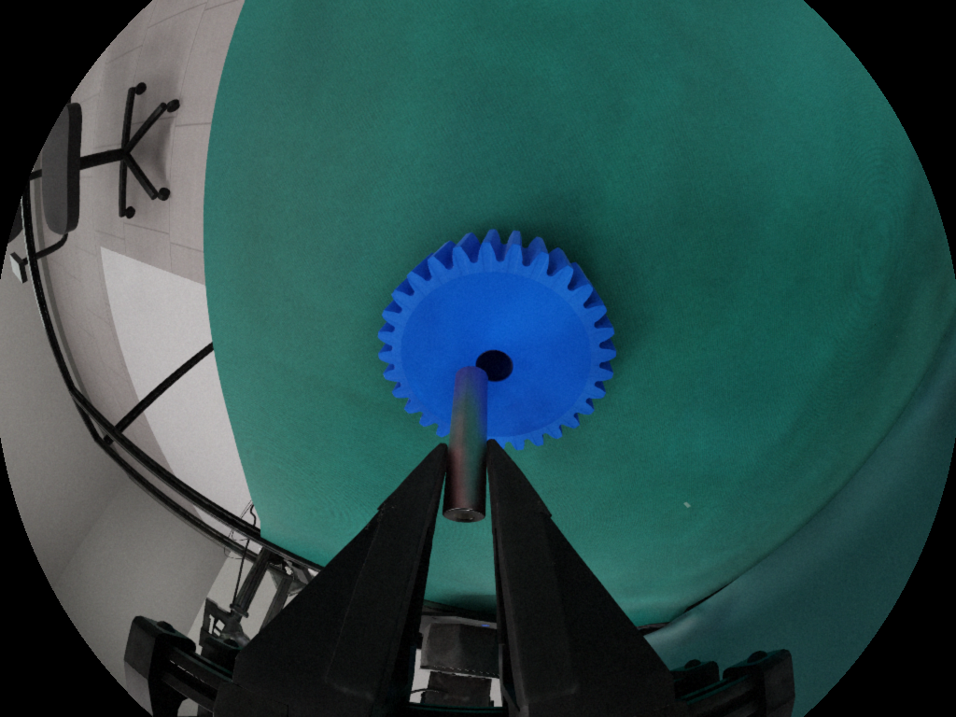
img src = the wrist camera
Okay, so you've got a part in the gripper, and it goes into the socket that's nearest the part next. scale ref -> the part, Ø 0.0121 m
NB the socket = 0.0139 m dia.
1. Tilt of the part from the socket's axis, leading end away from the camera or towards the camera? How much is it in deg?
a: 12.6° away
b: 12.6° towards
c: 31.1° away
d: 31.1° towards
b
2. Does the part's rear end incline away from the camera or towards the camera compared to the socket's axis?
away
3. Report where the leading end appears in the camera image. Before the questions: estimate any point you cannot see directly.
(471, 376)
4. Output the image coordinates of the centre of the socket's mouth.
(494, 366)
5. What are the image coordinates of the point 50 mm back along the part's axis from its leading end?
(464, 505)
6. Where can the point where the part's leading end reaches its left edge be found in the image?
(455, 375)
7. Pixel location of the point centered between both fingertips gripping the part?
(467, 458)
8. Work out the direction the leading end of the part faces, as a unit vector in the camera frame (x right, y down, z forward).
[0.03, -0.70, 0.72]
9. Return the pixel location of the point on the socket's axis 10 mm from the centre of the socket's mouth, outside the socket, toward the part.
(492, 380)
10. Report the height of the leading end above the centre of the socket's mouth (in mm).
9.7 mm
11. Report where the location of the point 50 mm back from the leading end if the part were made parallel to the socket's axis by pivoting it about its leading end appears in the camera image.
(446, 484)
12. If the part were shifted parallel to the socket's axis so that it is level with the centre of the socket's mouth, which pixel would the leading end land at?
(474, 363)
